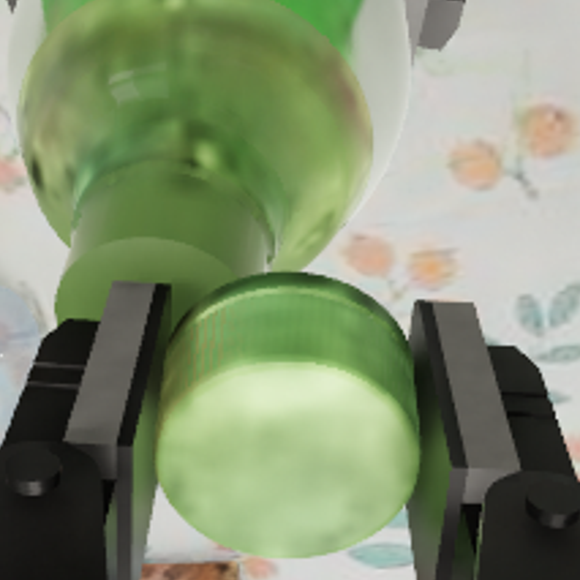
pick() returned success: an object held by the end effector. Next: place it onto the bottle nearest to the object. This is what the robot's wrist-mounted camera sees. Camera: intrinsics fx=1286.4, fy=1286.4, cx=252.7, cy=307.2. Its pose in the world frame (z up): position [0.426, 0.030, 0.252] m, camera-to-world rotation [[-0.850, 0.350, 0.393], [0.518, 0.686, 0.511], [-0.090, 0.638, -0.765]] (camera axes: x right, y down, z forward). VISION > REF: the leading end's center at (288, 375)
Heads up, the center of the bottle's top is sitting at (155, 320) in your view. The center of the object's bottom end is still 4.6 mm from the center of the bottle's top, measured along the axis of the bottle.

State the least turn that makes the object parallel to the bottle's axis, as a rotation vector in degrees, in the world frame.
[-3, 6, 0]
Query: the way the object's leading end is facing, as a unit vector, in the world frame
[0.10, 0.05, -0.99]
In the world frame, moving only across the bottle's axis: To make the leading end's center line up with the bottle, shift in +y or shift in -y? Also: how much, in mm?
-y, 11.8 mm
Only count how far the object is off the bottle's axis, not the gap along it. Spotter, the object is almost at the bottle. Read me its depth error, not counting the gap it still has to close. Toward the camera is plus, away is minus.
-1.3 mm
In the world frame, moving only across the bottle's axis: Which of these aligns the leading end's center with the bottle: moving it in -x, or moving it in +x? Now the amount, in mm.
+x, 12.4 mm
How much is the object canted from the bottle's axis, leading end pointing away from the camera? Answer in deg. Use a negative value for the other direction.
6
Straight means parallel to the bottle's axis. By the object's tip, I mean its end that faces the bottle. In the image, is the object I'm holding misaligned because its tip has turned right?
No
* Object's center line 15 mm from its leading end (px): (286, 457)
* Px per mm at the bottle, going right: 8.1
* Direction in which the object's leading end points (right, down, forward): [0.03, -0.56, 0.83]
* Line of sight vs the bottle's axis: 41 deg
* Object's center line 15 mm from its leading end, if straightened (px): (279, 466)
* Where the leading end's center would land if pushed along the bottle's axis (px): (290, 350)
